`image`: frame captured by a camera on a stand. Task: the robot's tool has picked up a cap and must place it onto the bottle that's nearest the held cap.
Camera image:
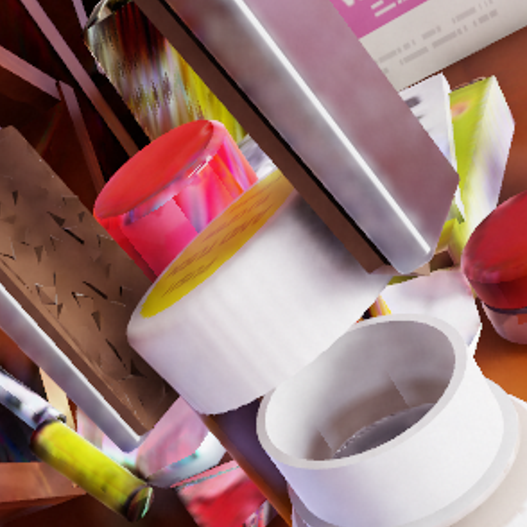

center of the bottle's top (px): (354, 387)
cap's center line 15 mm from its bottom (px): (220, 238)
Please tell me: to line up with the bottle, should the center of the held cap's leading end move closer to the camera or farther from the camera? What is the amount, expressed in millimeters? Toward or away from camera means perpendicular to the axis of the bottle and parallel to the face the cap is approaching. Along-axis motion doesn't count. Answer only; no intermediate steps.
closer, 1.0 mm
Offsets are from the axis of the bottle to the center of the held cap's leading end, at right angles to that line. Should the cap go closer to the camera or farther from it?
Closer
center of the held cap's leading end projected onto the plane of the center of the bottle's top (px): (341, 389)
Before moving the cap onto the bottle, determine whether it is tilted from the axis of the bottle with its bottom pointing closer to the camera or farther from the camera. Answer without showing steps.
closer
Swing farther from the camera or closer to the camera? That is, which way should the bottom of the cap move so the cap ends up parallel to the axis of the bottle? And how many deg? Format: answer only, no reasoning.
farther, 12.6°
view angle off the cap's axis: 73.2°
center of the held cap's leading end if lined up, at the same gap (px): (306, 312)
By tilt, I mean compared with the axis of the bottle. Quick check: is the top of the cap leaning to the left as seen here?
Yes.
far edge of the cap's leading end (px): (279, 282)
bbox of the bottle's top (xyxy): [256, 313, 465, 468]
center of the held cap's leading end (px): (294, 315)
